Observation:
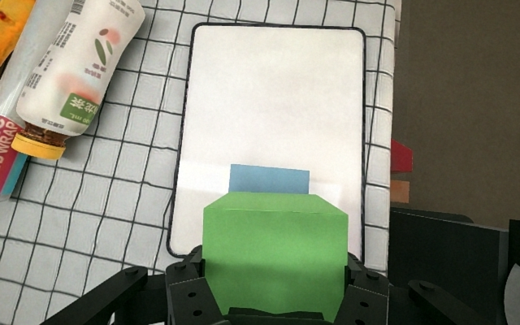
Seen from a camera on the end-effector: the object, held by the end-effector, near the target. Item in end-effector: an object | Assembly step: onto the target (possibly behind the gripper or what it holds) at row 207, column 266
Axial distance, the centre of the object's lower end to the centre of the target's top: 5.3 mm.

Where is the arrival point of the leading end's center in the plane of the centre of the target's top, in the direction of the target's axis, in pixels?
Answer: (271, 234)
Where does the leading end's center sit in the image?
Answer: (271, 235)
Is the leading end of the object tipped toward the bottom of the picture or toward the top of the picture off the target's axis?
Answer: Up
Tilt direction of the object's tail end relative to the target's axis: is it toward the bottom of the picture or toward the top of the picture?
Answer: Down
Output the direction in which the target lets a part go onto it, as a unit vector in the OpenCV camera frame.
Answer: [0.04, 0.12, 0.99]
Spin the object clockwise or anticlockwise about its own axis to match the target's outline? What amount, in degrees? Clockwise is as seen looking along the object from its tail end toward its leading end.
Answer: 3.1 deg clockwise
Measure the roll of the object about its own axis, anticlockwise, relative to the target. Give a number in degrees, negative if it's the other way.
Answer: 3.1
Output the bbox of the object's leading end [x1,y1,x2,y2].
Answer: [227, 191, 316, 281]
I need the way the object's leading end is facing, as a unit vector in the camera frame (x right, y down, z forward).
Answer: [0.05, 0.02, 1.00]
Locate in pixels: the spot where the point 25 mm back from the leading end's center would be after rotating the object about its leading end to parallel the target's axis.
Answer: (272, 243)
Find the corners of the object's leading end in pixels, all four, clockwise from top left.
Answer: (229, 191), (316, 194), (314, 281), (227, 276)
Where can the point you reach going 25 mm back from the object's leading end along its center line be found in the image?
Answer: (272, 247)
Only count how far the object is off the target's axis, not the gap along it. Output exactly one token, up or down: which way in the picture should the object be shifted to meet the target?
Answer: up
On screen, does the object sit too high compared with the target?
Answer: No
